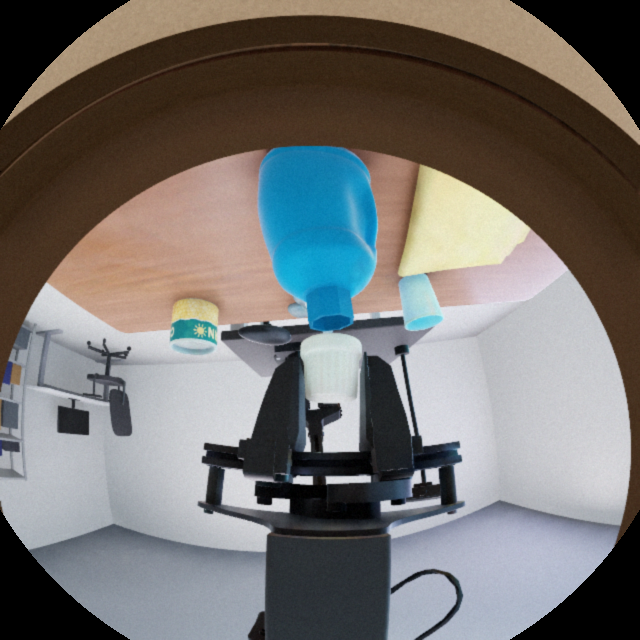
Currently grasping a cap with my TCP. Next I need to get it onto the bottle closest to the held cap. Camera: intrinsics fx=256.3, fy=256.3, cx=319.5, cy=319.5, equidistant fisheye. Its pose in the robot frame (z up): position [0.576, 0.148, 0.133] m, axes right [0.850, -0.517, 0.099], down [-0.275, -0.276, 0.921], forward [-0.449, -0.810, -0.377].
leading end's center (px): (331, 344)
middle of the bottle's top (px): (331, 323)
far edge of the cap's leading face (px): (332, 354)
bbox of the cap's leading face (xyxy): [300, 332, 361, 354]
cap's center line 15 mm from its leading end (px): (331, 378)
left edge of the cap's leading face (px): (301, 345)
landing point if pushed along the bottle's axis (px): (328, 325)
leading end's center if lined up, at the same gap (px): (333, 342)
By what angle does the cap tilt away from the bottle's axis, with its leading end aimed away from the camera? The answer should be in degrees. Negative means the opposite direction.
6
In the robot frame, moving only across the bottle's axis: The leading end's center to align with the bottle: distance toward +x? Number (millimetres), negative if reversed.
2.3
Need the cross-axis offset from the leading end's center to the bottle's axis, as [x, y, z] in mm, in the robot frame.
[2.3, 1.8, 0.0]
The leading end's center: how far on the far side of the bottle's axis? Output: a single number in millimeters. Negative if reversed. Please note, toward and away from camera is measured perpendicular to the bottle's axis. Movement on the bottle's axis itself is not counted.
2.6
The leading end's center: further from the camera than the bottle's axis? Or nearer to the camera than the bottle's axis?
further
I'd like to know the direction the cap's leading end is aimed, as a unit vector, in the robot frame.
[0.04, -0.14, -0.99]
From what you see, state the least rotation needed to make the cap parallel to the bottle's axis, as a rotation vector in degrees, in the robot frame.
[8, 3, 0]
